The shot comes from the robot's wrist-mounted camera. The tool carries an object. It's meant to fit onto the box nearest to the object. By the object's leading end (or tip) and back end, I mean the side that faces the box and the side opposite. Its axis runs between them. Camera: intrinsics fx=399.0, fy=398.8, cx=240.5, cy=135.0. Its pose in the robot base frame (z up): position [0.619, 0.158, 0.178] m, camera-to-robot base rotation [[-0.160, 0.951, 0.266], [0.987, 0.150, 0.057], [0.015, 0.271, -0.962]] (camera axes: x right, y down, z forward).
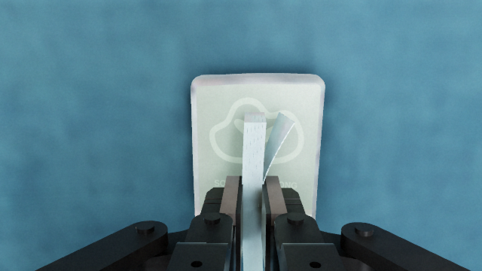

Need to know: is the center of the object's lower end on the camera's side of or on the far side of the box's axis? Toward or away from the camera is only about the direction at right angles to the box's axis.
Far side
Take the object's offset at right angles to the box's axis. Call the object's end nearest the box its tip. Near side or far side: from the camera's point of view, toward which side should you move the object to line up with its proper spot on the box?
Near side
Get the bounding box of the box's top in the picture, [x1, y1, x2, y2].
[194, 83, 321, 249]
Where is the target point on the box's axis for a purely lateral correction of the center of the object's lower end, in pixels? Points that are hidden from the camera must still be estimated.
(257, 174)
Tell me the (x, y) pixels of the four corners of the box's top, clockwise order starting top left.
(194, 83), (321, 83), (312, 248), (200, 249)
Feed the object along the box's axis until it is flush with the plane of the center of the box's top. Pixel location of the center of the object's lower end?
(256, 195)
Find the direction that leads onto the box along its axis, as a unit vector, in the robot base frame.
[0.00, 0.00, -1.00]
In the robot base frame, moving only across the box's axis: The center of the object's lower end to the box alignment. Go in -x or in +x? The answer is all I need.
-x
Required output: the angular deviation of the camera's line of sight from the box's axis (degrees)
21
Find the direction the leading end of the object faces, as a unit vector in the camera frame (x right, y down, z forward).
[0.01, -0.25, 0.97]
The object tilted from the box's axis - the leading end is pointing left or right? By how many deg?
1 degree right
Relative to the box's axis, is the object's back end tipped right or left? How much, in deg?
1 degree left
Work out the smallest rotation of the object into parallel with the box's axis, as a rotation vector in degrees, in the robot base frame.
[-2, 1, 0]
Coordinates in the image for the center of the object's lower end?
(257, 199)
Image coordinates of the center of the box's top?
(257, 171)
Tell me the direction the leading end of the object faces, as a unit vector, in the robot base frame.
[0.02, 0.03, -1.00]
